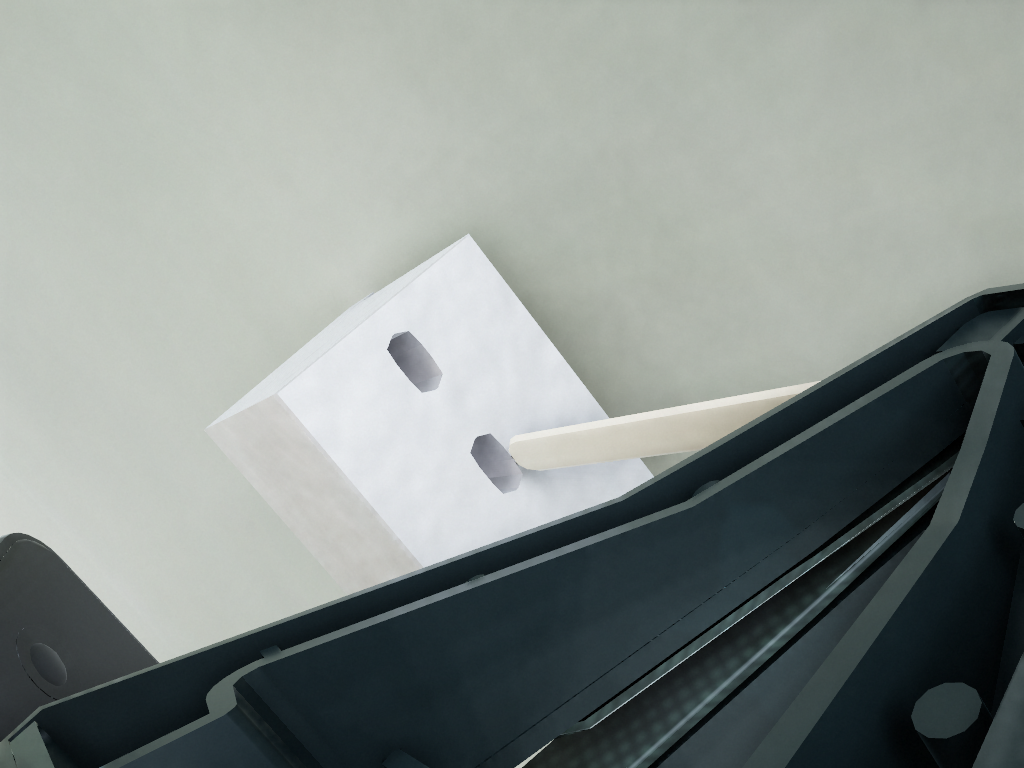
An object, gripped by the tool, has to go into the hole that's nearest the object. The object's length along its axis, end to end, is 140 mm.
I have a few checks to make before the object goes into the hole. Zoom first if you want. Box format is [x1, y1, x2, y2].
[400, 320, 660, 580]
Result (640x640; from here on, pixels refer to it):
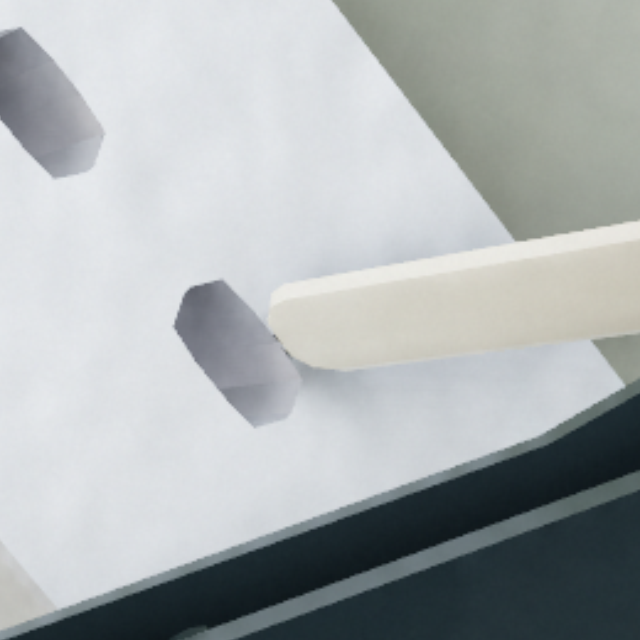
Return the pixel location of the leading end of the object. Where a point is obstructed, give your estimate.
[281, 333]
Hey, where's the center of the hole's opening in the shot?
[238, 353]
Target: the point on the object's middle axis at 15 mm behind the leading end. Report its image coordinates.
[468, 303]
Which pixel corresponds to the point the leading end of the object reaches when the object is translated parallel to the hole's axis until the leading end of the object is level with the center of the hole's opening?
[266, 335]
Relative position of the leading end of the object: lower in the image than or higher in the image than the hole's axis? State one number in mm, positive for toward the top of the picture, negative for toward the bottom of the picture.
0.7
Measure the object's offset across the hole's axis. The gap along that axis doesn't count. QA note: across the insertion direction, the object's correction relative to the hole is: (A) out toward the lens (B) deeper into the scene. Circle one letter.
A
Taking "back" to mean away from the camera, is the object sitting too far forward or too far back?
too far back
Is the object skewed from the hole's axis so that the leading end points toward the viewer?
yes
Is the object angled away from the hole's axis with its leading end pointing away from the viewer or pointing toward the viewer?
toward
